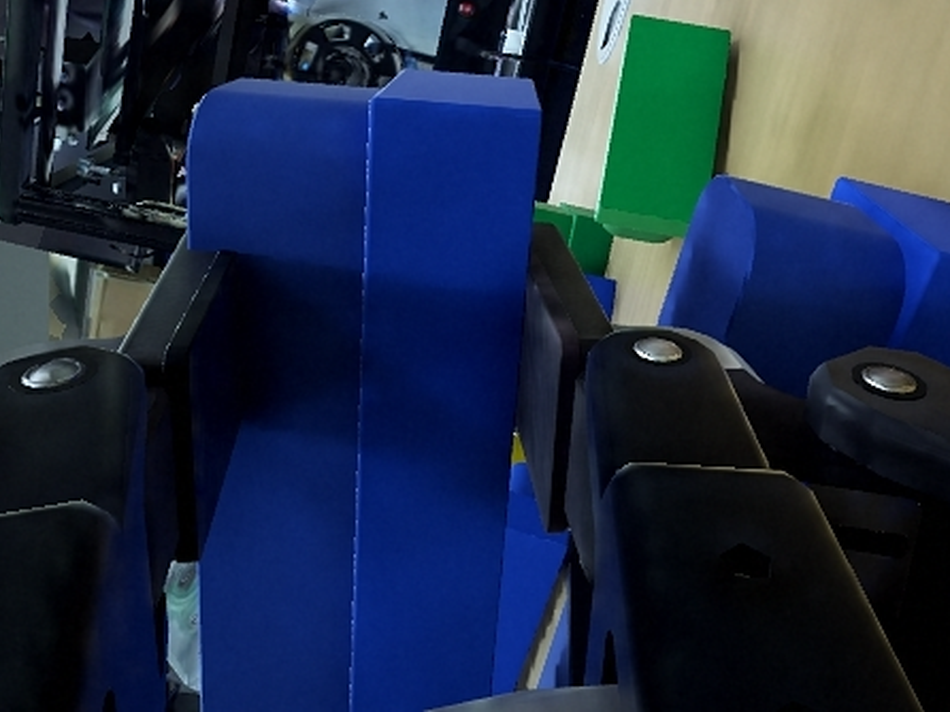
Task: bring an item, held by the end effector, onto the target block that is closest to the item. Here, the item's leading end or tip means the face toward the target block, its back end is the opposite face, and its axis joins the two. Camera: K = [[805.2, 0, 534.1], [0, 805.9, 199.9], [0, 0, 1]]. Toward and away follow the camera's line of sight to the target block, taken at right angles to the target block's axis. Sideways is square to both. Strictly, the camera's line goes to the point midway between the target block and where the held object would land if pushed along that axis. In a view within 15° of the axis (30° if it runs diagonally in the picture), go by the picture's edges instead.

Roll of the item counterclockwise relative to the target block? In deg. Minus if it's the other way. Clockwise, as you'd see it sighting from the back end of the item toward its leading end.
+4
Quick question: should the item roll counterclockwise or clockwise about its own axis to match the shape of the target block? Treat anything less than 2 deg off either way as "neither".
clockwise
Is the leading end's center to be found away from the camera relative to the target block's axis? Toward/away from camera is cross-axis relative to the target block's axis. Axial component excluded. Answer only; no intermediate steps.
no
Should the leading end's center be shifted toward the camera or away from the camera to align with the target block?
away
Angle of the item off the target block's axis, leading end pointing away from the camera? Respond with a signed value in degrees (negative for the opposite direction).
-6
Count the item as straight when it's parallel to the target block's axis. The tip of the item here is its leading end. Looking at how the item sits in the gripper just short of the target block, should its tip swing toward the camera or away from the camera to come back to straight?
Its tip should swing 6° away from the camera.
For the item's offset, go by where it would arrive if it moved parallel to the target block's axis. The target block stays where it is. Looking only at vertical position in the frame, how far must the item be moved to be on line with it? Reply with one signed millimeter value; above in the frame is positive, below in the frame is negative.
-1.5 mm
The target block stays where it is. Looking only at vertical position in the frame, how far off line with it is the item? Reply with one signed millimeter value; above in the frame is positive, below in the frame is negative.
+1.5 mm
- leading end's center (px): [500, 516]
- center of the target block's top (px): [610, 547]
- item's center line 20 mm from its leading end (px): [365, 509]
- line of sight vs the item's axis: 88 deg
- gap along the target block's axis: 19.2 mm
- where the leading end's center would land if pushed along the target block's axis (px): [623, 538]
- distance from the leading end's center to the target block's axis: 6.6 mm
